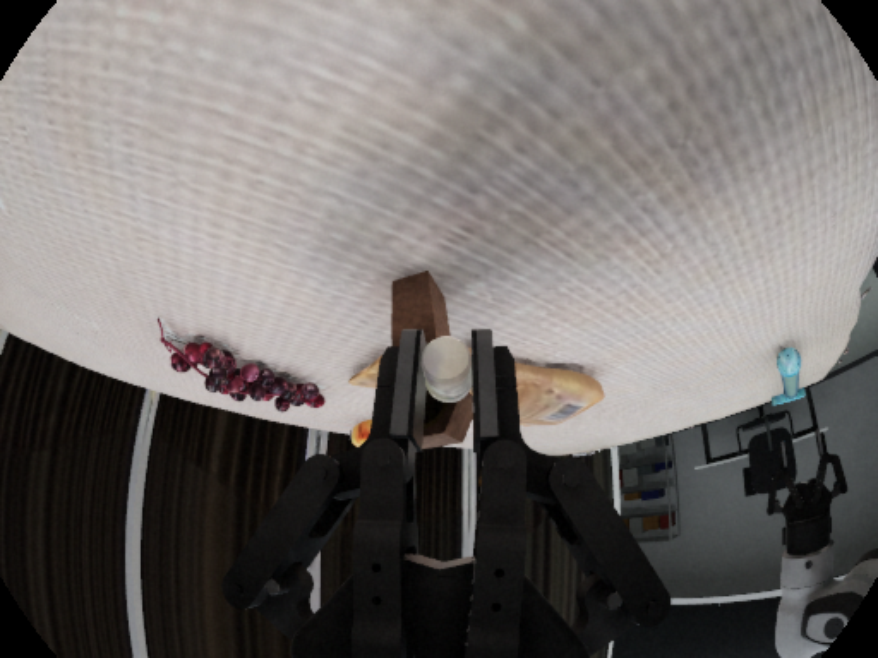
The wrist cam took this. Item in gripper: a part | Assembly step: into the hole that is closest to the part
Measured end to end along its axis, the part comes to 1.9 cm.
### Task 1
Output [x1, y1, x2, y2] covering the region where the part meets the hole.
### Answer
[360, 260, 590, 490]
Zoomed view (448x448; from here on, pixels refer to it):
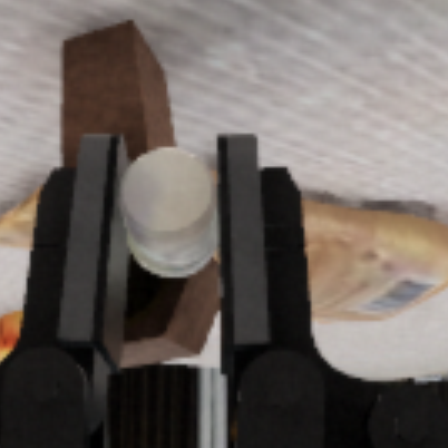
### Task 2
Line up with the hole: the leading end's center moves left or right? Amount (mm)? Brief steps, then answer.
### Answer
Leading end at [173, 233], hole at [112, 266]
Gap along the axis ≈ 4.4 mm
Pushed straight in, it lands at [180, 239]
Its miss has a component of 67.6 px right
Scale that way ≈ 4.82 px/mm
Offset = 67.6 / 4.82 = 14.0 mm
Final answer: 14.0 mm left
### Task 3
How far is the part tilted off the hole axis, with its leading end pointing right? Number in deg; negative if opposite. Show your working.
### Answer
Leading end at [173, 233]
10 mm back along its center line: [170, 210]
If it were straight, that would be at [156, 215]
The difference has a component of 13.8 px right
At about 5.45 px/mm, that's 13.8 / 5.45 = 2.5 mm
Its tail end leans asin(2.5 / 10) = 14° that way, so its leading end points left
Final answer: -14
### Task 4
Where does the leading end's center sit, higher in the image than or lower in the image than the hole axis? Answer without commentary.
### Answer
Higher
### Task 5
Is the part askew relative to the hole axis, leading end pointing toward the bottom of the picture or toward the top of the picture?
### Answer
Down
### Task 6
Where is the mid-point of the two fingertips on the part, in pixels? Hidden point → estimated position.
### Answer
[171, 193]
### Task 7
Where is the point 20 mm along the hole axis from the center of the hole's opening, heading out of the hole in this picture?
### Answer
[68, 236]
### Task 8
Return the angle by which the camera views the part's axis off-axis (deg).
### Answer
23
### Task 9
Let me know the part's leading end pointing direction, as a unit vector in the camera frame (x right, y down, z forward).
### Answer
[0.08, 0.52, 0.85]
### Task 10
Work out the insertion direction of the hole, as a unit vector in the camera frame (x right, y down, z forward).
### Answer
[0.33, 0.43, 0.84]
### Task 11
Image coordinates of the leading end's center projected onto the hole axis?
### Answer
[104, 260]
